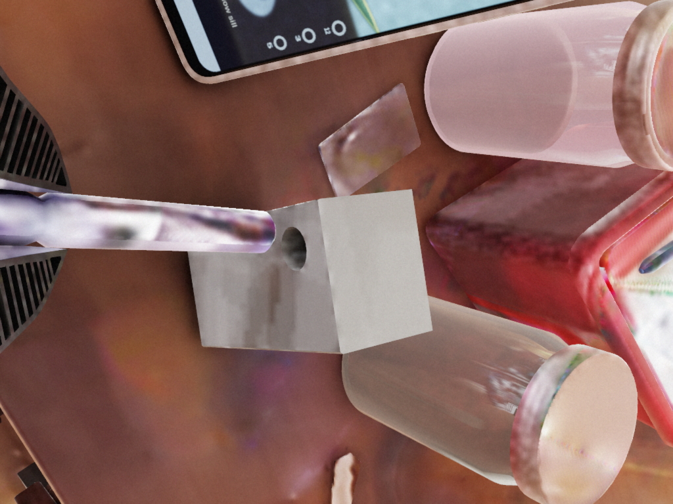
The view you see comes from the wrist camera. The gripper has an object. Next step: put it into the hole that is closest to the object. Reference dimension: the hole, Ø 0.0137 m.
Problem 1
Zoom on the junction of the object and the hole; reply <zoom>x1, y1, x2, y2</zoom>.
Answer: <zoom>110, 110, 350, 350</zoom>
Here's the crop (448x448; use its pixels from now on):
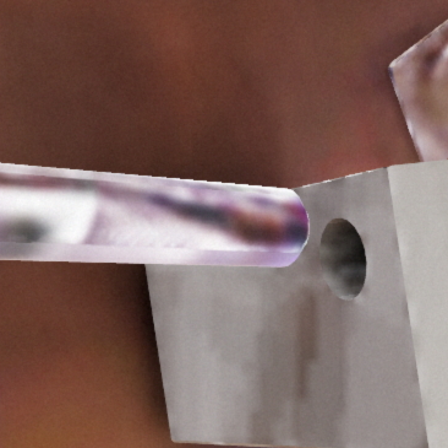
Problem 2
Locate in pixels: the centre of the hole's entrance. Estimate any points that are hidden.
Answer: [342, 259]
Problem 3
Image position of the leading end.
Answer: [295, 228]
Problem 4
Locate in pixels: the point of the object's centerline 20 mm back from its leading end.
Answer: [192, 222]
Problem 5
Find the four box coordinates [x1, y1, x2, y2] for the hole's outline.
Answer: [319, 217, 366, 300]
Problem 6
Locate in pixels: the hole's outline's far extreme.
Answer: [320, 261]
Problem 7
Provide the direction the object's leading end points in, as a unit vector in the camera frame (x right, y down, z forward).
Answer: [0.76, 0.03, 0.65]
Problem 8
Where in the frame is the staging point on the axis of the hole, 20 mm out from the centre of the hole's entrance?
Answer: [238, 274]
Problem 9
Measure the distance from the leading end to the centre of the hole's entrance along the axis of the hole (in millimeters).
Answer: 5
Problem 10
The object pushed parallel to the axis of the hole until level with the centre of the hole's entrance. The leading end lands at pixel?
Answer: [322, 224]
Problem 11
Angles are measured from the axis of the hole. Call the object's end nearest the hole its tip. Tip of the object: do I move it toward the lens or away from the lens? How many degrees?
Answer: Toward the lens, 4°
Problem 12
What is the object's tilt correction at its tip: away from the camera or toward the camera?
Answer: The tip needs 4° toward the camera.
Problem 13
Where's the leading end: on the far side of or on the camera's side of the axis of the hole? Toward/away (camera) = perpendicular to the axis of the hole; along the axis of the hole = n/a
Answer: Far side
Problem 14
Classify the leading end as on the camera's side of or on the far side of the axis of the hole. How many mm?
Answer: 5 mm to the far side
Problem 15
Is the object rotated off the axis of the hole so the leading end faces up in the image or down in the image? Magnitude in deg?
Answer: 9° down
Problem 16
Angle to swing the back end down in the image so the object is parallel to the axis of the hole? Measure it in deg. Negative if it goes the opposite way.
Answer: 9
